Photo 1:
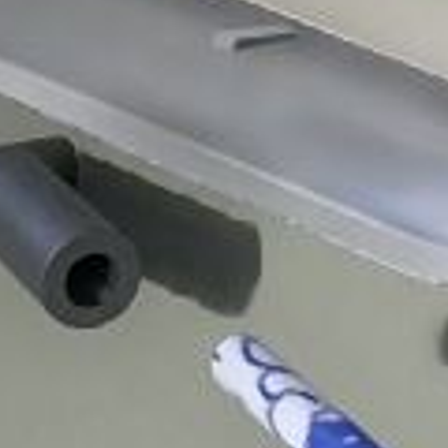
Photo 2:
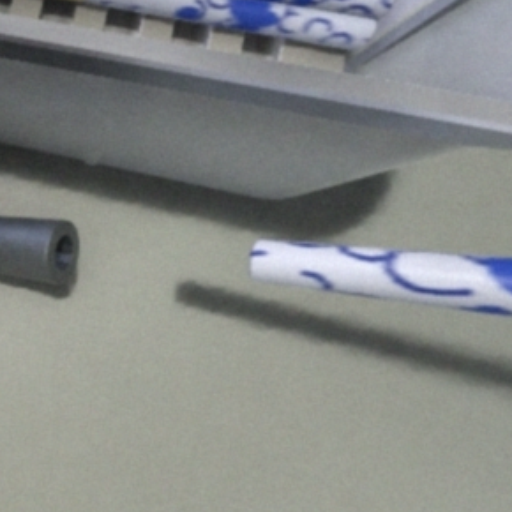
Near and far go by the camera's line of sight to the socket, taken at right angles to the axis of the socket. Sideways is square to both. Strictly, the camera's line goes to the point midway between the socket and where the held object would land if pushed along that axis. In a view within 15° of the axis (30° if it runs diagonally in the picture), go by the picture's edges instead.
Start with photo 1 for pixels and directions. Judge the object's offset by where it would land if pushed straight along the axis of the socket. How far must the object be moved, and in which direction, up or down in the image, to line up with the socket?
5.4 mm down
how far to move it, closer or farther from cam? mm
closer, 1.6 mm
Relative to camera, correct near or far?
Near
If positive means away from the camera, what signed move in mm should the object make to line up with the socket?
-1.6 mm
